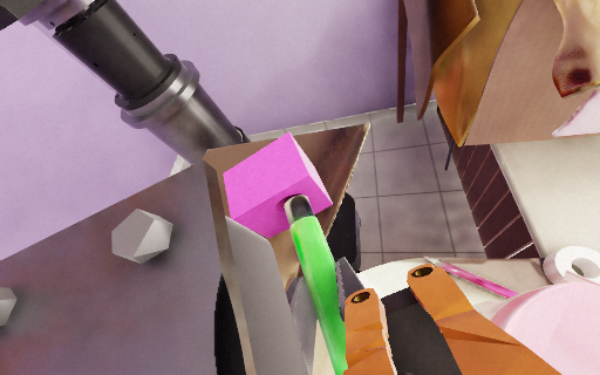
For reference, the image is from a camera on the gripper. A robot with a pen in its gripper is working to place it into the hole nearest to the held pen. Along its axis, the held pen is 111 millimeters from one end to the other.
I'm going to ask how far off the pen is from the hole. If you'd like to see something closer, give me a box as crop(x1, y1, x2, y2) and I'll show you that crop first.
crop(220, 170, 350, 300)
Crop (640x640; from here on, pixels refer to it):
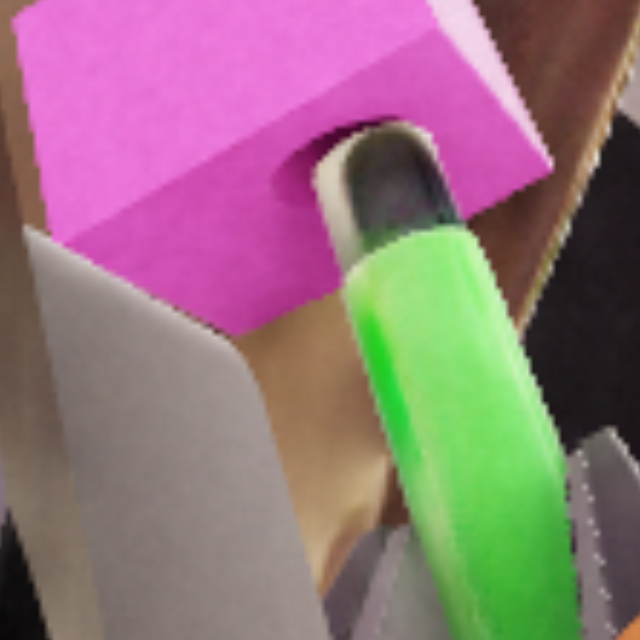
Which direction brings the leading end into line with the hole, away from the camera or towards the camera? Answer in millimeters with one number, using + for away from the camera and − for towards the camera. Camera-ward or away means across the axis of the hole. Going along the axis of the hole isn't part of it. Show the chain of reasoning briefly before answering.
Leading end at [368, 151], hole at [344, 162]
Gap along the axis ≈ 0.7 mm
Pushed straight in, it lands at [366, 148]
Its miss has a component of 5.7 px towards the camera
Scale that way ≈ 3.55 px/mm
Offset = 5.7 / 3.55 = 1.6 mm
Answer: 1.6
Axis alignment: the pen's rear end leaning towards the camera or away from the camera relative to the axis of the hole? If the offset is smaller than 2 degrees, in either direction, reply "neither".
neither
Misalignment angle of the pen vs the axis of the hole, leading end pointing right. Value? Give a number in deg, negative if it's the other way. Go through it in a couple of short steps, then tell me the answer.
Leading end at [368, 151]
50 mm back along its center line: [479, 461]
If it were straight, that would be at [487, 459]
The difference has a component of 8.6 px left
At about 7.89 px/mm, that's 8.6 / 7.89 = 1.1 mm
Its rear end leans asin(1.1 / 50) = 1° that way, so its leading end points right
Answer: 1
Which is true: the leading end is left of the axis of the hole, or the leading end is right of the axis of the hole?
right
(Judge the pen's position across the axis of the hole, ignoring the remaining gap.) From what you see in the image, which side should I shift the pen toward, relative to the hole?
The left
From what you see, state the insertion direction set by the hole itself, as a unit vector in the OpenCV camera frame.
[-0.32, -0.75, 0.58]
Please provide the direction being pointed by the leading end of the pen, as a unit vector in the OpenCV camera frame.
[-0.29, -0.75, 0.59]
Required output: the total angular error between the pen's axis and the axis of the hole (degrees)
1
